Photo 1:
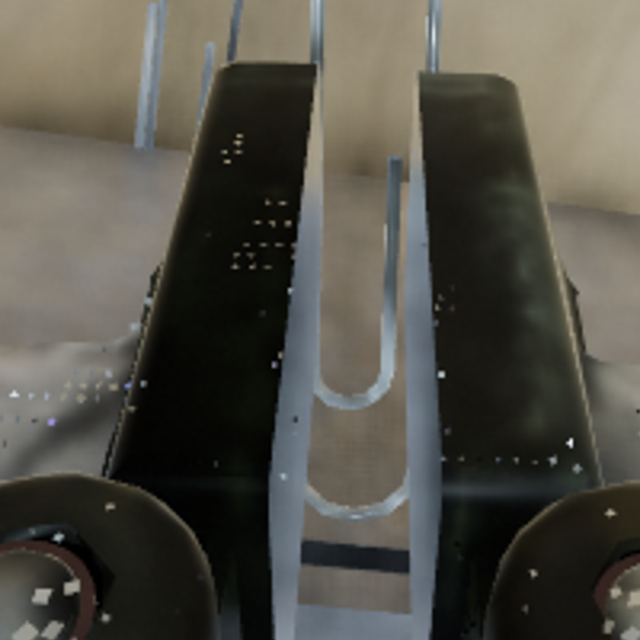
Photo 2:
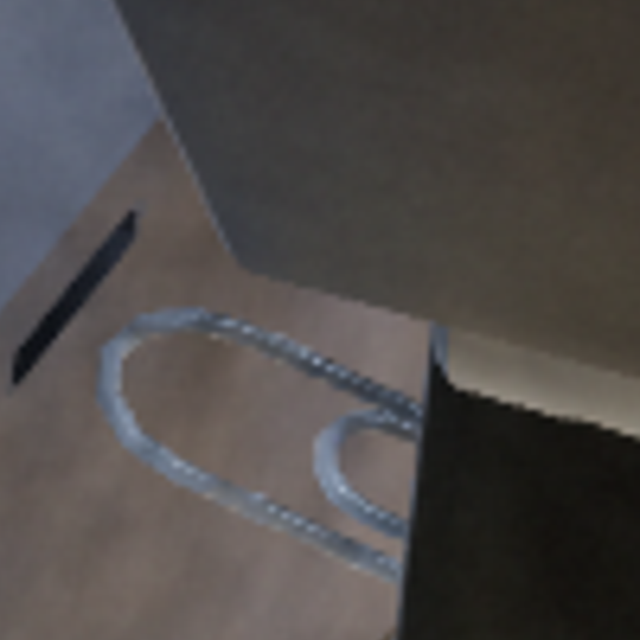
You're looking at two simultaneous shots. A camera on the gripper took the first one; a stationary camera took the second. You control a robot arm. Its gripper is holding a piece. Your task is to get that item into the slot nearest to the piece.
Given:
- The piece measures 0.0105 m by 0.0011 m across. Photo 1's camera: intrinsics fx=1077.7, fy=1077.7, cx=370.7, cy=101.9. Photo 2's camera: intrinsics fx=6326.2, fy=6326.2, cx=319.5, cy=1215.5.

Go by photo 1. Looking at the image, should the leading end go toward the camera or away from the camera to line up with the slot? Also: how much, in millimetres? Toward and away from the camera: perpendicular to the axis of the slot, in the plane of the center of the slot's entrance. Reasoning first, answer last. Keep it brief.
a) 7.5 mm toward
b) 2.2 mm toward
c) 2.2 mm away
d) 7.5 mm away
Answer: Photo 1: leading end at (354, 521), slot at (347, 556)
Photo 2: leading end at (101, 348), slot at (75, 296)
Let g be the gap along the axis, d the offset away from photo 1's camera, and s the offset to the right in photo 1
s ≈ -0.2 mm
In photo 1 it looks 2.7 mm out along the axis: 0.61 g + 0.79 d = 2.7
In photo 2 it looks 1.9 mm out along the axis: 0.94 g + 0.18 d - 0.29 s = 1.9
Solving: g = 1.5 mm, d = 2.2 mm
So: b
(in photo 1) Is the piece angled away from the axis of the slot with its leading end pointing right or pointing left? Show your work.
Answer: Leading end at (354, 521)
30 mm back along its center line: (363, 169)
If it were straight, that would be at (430, 225)
The difference has a component of 82.6 px left
At about 14.39 px/mm, that's 82.6 / 14.39 = 5.7 mm
Its rear end leans asin(5.7 / 30) = 11° that way, so its leading end points right
So: right
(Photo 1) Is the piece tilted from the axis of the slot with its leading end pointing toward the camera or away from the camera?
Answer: toward
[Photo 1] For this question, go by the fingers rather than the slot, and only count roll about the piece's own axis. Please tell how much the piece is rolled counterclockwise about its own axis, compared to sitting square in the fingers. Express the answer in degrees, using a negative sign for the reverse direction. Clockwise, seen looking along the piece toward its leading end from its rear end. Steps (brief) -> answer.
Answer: Across its leading end, its midline runs from (313, 520) to (395, 521)
Square in the fingers, that would run from (313, 519) to (395, 522)
So it's rolled about 1° counterclockwise
So: 1
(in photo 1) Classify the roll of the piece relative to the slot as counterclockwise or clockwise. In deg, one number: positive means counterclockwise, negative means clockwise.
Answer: -1
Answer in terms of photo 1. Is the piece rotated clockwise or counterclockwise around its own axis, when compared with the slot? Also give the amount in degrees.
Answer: clockwise, 1°
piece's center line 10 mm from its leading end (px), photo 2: (307, 446)
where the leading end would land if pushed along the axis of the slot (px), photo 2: (71, 337)
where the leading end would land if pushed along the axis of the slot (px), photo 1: (351, 533)
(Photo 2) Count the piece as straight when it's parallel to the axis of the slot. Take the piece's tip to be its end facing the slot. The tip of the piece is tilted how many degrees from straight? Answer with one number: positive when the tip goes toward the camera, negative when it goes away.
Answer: +16°
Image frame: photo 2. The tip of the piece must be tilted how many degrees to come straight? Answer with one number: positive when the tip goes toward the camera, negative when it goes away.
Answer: -16°
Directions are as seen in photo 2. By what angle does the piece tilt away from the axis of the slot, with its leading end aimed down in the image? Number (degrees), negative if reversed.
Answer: -4
